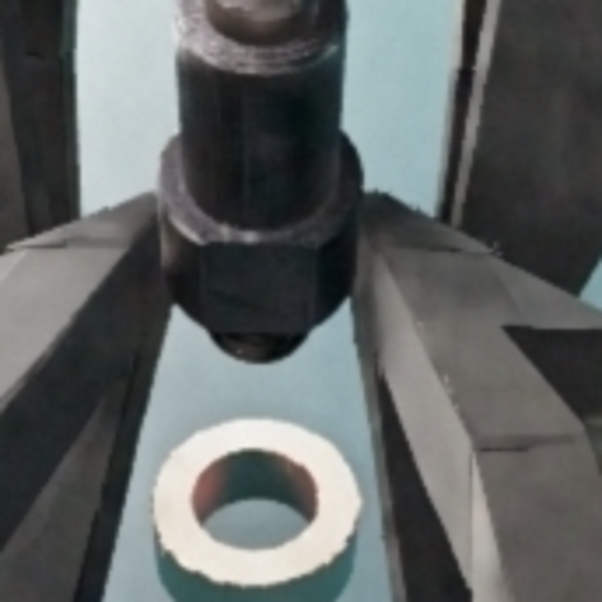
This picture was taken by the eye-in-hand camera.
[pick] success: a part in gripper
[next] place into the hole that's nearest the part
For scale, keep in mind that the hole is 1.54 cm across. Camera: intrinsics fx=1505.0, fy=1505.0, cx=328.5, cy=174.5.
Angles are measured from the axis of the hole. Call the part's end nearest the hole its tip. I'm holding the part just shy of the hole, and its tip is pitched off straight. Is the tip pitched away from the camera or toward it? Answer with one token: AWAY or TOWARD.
AWAY

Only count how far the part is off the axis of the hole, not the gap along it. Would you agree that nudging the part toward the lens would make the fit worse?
No

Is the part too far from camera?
Yes

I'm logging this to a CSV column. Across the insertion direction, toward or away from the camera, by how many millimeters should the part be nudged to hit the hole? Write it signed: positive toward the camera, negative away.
2
